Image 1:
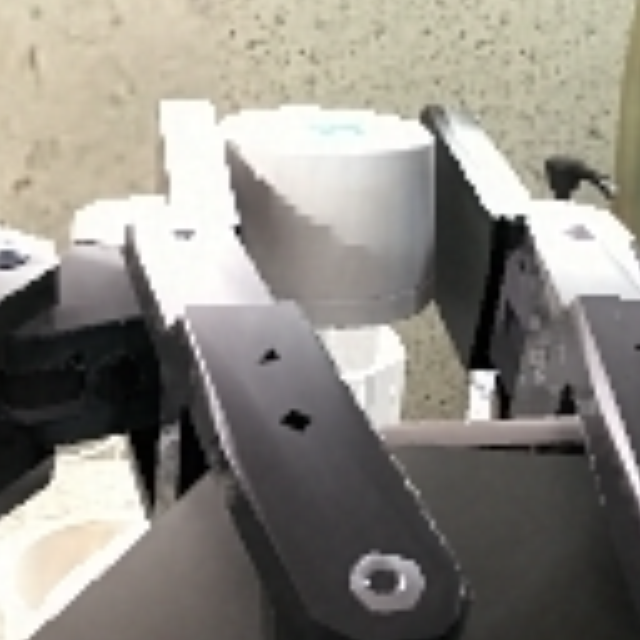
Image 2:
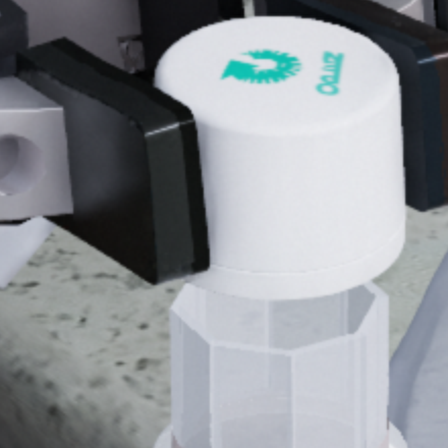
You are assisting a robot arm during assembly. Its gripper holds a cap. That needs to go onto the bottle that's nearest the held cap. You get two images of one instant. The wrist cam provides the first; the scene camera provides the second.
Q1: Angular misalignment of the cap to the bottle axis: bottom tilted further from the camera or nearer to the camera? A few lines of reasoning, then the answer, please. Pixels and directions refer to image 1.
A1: If it were straight, the cap would be seen about 69° from end-on
It's seen about 71° from end-on
Its top leans 71 - 69 = 2° further from the camera, so its bottom points nearer to the camera
Final answer: Nearer
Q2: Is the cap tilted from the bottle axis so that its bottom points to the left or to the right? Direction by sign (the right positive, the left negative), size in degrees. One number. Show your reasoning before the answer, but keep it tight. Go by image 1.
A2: Bottom at (316, 290)
20 mm back along its center line: (324, 149)
If it were straight, that would be at (325, 151)
The difference has a component of 1.6 px to the left
At about 7.4 px/mm, that's 1.6 / 7.4 = 0.2 mm
Its top leans asin(0.2 / 20) = 1° that way, so its bottom points to the right
Final answer: +1
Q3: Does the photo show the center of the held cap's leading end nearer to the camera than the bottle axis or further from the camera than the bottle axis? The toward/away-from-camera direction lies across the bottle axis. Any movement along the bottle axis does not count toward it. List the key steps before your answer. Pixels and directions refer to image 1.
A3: Image 1: bottom at (316, 290), bottle at (312, 341)
Image 2: bottom at (273, 233), bottle at (279, 301)
Let g be the gap along the axis, d the offset away from image 1's camera, and s the offset to the right in image 1
s ≈ 0.1 mm
In image 1 it looks 7.2 mm out along the axis: 0.92 g + 0.4 d = 7.2
In image 2 it looks 8.4 mm out along the axis: 0.87 g - 0.47 d - 0.15 s = 8.4
Solving: g = 8.6 mm, d = -1.9 mm
Final answer: Nearer
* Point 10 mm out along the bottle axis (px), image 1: (316, 276)
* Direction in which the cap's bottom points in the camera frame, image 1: [-0.03, 0.99, 0.12]
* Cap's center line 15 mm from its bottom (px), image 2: (276, 128)
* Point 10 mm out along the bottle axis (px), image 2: (278, 231)
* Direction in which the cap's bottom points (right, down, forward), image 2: [-0.05, 0.85, 0.53]
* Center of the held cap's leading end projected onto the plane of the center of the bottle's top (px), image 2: (274, 295)
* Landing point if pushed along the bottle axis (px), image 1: (312, 346)
